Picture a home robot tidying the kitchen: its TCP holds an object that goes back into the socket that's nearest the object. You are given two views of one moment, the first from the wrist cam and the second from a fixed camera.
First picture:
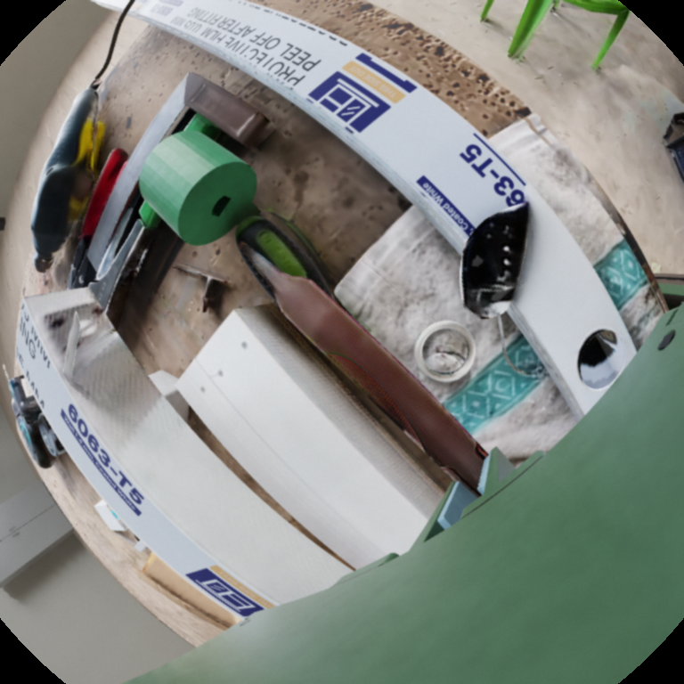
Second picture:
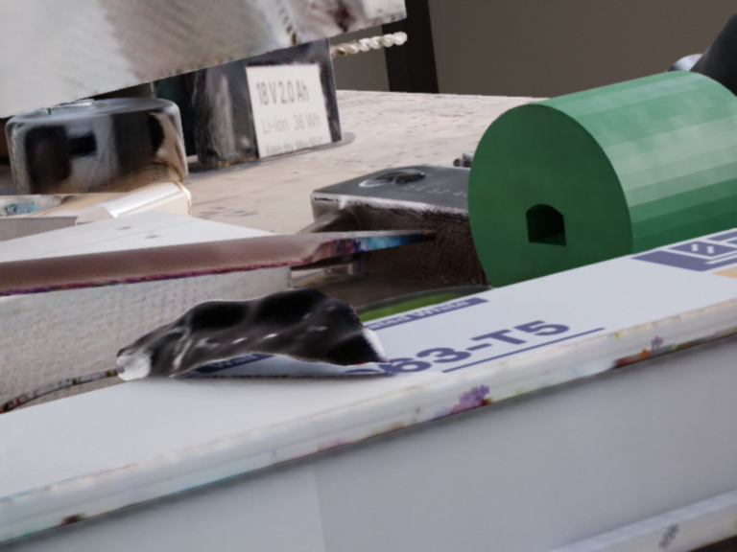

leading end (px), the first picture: x=240, y=242
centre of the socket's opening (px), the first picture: x=220, y=206
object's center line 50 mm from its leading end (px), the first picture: x=298, y=300
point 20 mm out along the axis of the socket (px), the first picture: x=240, y=223
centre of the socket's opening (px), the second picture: x=545, y=224
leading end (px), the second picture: x=433, y=234
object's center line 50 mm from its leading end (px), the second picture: x=262, y=249
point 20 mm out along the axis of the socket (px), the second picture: x=483, y=240
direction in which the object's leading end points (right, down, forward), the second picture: [0.79, -0.08, 0.61]
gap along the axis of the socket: 0.0289 m
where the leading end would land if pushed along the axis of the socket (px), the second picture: x=523, y=210
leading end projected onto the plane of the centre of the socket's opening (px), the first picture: x=210, y=215
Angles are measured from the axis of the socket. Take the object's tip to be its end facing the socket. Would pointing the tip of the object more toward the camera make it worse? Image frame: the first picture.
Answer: No
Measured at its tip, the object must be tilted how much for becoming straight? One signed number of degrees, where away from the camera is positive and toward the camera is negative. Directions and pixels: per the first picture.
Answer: -7.7°
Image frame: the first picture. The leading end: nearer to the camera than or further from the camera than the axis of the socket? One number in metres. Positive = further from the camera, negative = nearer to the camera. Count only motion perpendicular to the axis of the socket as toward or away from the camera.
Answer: -0.0007
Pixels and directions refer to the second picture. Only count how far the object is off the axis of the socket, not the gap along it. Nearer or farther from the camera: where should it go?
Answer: nearer
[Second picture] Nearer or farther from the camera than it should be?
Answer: farther
